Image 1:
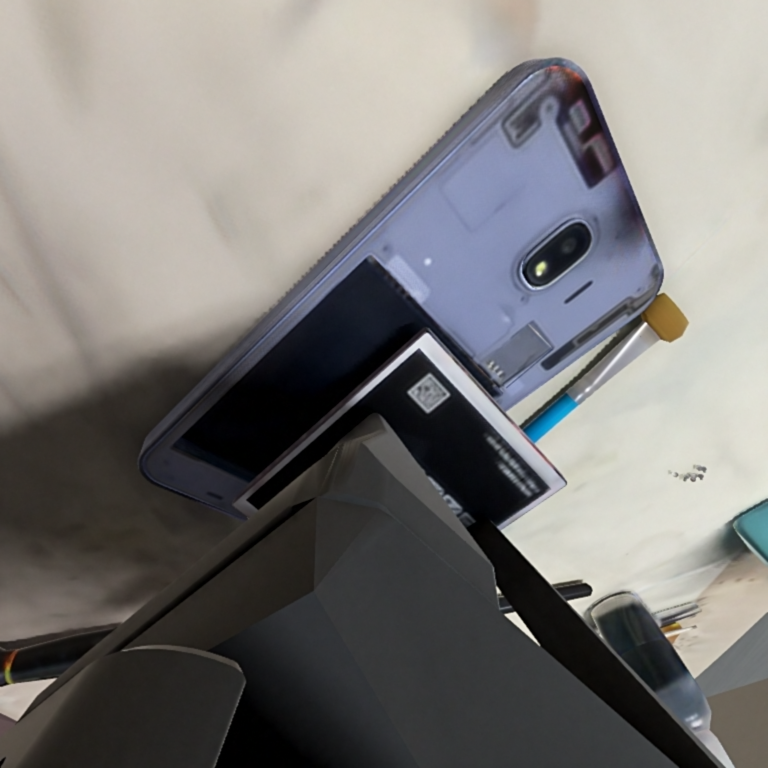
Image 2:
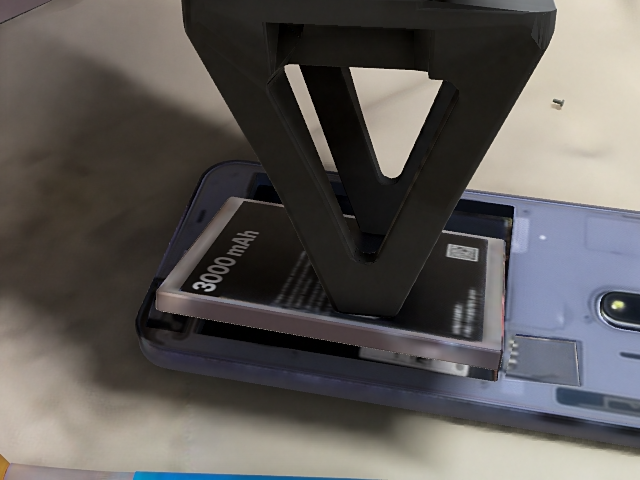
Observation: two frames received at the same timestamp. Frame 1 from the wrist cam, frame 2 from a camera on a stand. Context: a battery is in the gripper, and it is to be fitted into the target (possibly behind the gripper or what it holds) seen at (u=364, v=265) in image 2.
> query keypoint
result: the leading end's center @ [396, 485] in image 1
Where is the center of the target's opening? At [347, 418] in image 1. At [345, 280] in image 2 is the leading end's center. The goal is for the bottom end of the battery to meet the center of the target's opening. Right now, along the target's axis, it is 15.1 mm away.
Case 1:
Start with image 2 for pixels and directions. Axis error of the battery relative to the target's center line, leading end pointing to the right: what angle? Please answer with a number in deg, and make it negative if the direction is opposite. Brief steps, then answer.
Leading end at [345, 280]
10 mm back along its center line: [349, 245]
If it were straight, that would be at [345, 253]
The difference has a component of 3.6 px to the right
At about 4.03 px/mm, that's 3.6 / 4.03 = 0.9 mm
Its rear end leans asin(0.9 / 10) = 5° that way, so its leading end points to the left
=> -5

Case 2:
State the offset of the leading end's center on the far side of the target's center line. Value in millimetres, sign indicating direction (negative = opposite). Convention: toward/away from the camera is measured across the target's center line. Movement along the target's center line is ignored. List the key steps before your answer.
Image 2: leading end at [345, 280], target at [364, 265]
Image 1: leading end at [396, 485], target at [347, 418]
Let g be the gap along the axis, d the offset away from image 2's camera, and s the offset to the right in image 2
s ≈ -5.1 mm
In image 2 it looks -4.0 mm out along the axis: 0.69 g + 0.73 d + 0.01 s = -4.0
In image 1 it looks 23.1 mm out along the axis: 0.67 g - 0.52 d - 0.53 s = 23.1
Solving: g = 15.1 mm, d = -19.7 mm
=> -19.7

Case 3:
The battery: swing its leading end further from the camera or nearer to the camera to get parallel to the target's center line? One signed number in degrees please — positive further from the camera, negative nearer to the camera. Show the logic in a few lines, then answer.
Leading end at [345, 280]
10 mm back along its center line: [349, 245]
If it were straight, that would be at [345, 253]
The difference has a component of 10.1 px further from the camera
At about 2.88 px/mm, that's 10.1 / 2.88 = 3.5 mm
Its rear end leans asin(3.5 / 10) = 20° that way, so its leading end points nearer to the camera
=> 20

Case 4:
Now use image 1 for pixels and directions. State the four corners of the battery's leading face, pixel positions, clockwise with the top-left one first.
[235, 494], [426, 324], [563, 475], [373, 606]

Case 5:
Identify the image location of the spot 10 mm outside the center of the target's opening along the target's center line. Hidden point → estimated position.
[352, 441]

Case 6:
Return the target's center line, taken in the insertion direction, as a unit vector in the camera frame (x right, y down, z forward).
[-0.20, -0.59, 0.78]

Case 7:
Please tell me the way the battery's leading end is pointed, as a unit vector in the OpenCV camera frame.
[0.02, -0.34, 0.94]

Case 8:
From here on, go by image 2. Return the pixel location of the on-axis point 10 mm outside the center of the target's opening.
[365, 240]

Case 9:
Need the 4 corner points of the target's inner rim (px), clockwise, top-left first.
[257, 171], [515, 205], [498, 383], [192, 333]

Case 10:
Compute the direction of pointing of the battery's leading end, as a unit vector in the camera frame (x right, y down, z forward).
[-0.09, 0.91, 0.41]

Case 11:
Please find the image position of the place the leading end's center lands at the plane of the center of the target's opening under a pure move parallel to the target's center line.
[344, 318]

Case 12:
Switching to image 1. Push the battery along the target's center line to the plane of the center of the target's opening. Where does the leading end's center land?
[385, 449]

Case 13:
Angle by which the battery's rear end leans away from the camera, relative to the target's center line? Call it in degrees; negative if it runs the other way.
-19
